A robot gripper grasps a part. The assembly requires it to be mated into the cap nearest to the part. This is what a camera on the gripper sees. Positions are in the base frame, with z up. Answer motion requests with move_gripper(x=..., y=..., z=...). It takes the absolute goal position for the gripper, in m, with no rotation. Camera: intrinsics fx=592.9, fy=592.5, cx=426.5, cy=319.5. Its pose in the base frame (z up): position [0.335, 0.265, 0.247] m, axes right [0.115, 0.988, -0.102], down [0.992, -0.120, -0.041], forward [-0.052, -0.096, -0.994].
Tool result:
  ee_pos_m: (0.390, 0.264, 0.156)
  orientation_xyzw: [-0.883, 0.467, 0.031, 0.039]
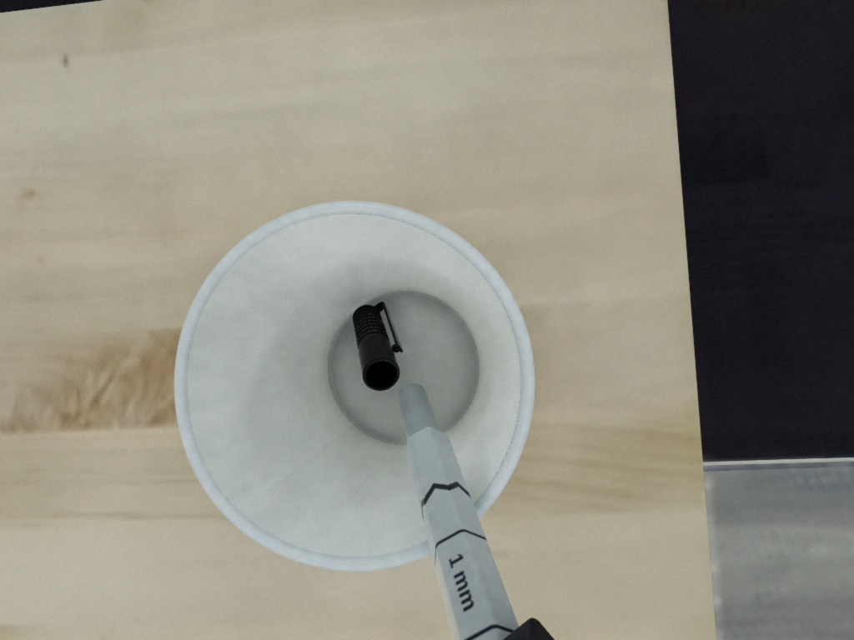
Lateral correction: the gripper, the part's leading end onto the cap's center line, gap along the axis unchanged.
move_gripper(x=0.393, y=0.257, z=0.156)
